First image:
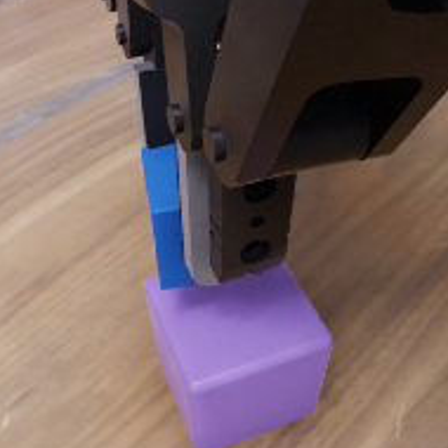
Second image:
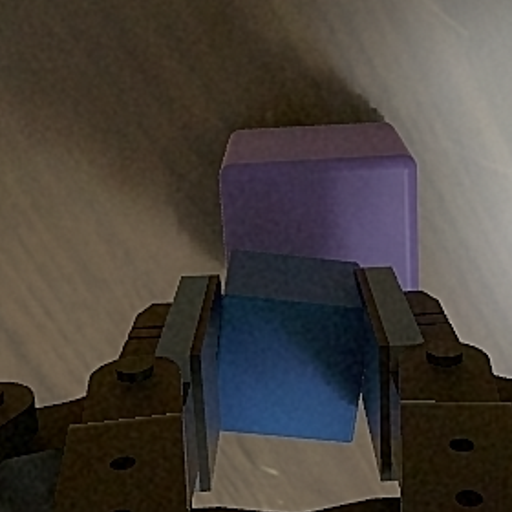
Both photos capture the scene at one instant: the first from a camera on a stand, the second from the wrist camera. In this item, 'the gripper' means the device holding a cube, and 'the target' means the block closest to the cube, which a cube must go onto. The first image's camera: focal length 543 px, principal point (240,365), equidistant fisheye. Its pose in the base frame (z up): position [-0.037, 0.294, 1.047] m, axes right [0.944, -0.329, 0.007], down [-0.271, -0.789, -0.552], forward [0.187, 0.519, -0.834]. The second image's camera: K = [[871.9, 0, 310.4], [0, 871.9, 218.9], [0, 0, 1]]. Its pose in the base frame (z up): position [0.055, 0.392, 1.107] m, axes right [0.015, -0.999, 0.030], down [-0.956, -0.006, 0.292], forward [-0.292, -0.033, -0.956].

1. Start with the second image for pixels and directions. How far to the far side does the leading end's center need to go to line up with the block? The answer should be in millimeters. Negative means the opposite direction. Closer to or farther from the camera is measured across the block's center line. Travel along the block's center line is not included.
-5.3

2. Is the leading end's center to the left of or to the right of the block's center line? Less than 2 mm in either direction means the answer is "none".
left

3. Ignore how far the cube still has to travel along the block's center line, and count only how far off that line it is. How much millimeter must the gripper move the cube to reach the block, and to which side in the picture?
7.8 mm to the right

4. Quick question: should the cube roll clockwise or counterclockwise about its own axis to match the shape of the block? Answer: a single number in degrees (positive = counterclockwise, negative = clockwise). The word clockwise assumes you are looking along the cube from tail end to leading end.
10

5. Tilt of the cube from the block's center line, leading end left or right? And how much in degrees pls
1° left
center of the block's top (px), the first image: (234,306)
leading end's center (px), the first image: (203,247)
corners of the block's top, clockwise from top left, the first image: (143,277), (271,239), (335,338), (190,389)
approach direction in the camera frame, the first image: [-0.01, 0.55, 0.83]
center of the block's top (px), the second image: (322,257)
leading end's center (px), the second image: (287,314)
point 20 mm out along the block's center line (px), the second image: (326,292)
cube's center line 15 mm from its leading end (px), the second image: (288,347)
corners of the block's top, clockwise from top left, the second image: (219,169), (416,159), (418,339), (234,349)
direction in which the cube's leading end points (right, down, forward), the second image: [-0.04, -0.28, 0.96]
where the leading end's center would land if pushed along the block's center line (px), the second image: (287,282)
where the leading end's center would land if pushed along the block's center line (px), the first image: (206,292)

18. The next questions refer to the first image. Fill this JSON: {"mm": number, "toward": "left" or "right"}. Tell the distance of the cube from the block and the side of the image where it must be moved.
{"mm": 7.7, "toward": "right"}

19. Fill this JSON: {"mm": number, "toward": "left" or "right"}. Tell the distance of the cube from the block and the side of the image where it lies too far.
{"mm": 7.7, "toward": "left"}
